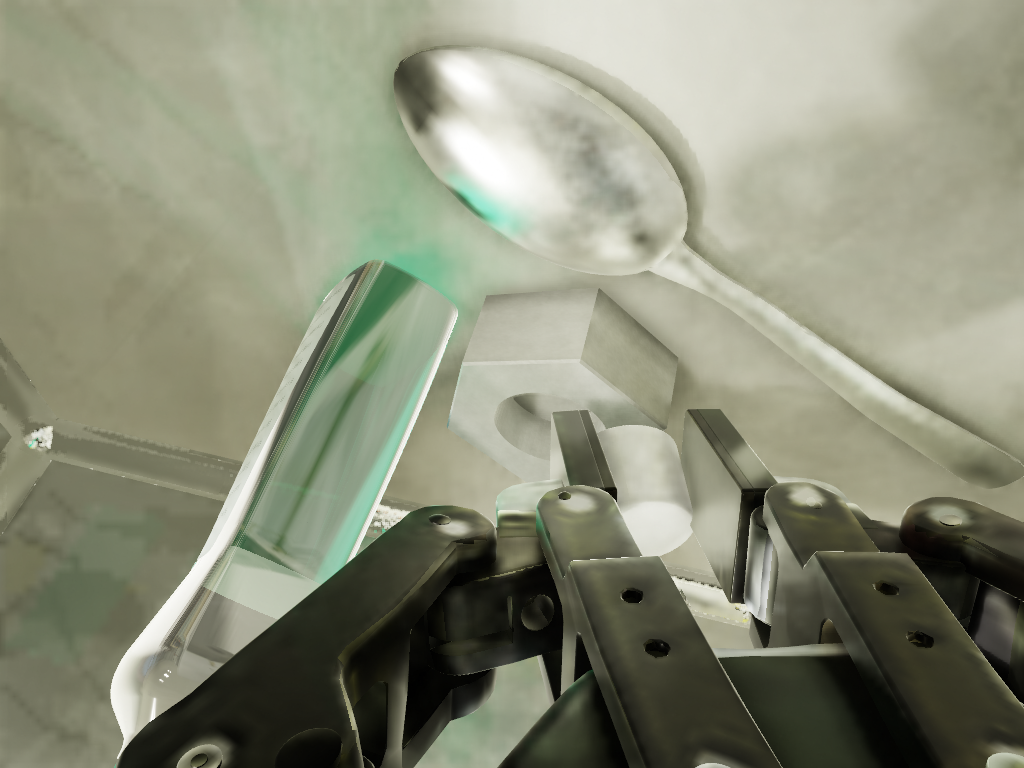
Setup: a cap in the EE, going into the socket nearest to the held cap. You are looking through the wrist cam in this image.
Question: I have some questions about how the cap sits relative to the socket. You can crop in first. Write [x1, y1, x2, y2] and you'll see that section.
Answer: [450, 290, 880, 720]
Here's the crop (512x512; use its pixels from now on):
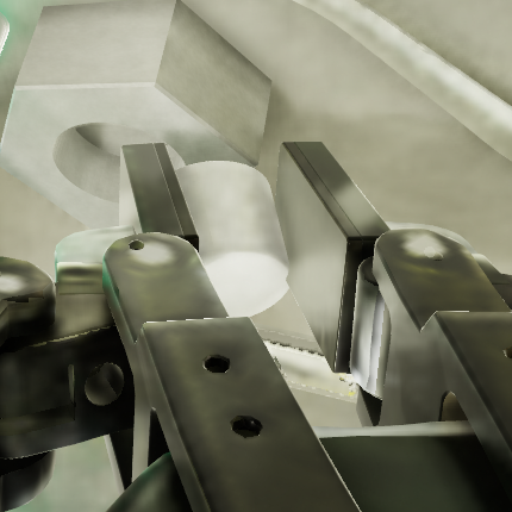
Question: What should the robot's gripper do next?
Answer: Swing the cap's rear end 18.9° left and 5.7° away from the camera, pivoting on its leading end. Move the cap 16.5 mm left and 4.7 mm away from the camera. Then guide it straight in.
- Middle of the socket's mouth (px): x=119, y=165
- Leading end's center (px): x=204, y=201
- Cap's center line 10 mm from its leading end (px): x=215, y=249
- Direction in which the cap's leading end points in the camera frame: [-0.09, -0.74, 0.66]
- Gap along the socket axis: 6.4 mm
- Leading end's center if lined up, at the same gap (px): x=111, y=194
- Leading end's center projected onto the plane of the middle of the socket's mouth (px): x=210, y=172
